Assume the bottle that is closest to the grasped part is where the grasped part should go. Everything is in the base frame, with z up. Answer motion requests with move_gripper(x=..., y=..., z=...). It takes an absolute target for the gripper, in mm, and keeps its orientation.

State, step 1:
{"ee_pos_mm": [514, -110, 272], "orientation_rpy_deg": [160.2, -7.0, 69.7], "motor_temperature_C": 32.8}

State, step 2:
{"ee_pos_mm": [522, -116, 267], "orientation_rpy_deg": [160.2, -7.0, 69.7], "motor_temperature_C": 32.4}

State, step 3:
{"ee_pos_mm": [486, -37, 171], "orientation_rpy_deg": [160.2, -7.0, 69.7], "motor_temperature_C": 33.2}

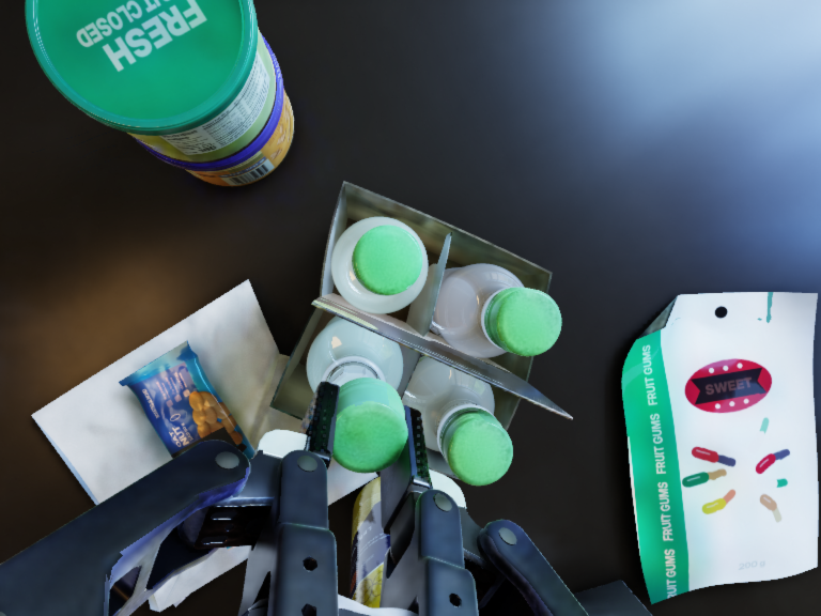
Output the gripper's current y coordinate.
-37 mm

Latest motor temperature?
33.2 C
